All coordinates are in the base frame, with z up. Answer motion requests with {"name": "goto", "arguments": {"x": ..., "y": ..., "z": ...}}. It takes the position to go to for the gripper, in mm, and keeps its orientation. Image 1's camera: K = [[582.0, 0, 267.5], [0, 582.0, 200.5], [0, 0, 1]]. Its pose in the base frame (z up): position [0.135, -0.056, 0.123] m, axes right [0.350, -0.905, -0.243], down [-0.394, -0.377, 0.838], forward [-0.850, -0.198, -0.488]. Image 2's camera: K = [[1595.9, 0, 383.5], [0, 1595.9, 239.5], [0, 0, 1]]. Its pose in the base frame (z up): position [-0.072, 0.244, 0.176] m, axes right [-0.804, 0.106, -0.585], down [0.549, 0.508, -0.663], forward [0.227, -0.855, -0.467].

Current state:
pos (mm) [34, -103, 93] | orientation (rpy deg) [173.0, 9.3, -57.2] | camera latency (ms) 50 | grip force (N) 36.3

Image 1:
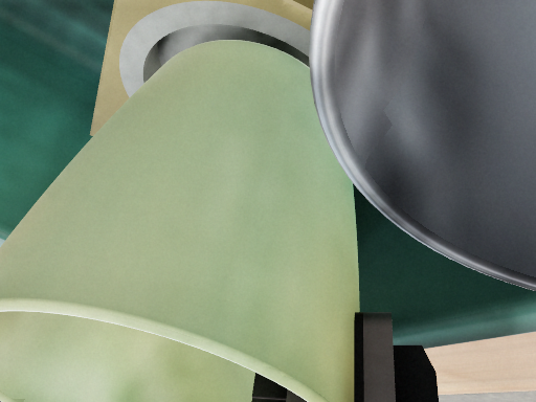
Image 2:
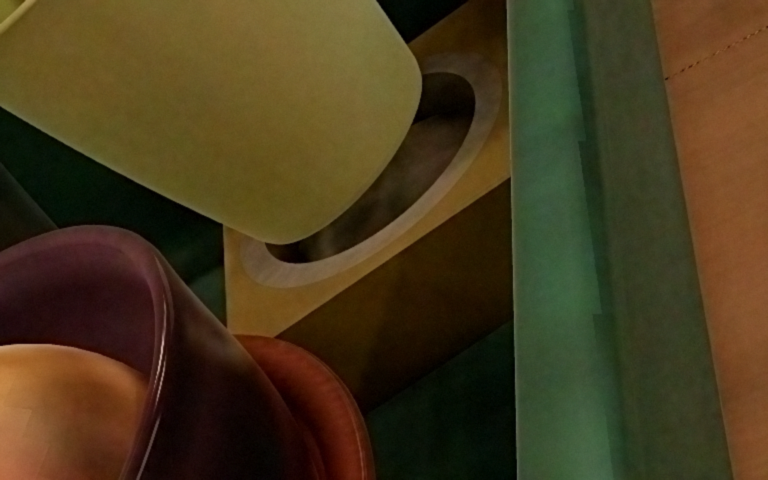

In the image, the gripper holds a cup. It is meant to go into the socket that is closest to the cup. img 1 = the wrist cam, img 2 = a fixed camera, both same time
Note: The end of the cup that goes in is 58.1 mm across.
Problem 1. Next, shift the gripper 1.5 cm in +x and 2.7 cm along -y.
{"name": "goto", "arguments": {"x": 49, "y": -130, "z": 93}}
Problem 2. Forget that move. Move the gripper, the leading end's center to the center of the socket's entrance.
{"name": "goto", "arguments": {"x": 31, "y": -101, "z": 88}}
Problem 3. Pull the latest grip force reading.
36.3 N
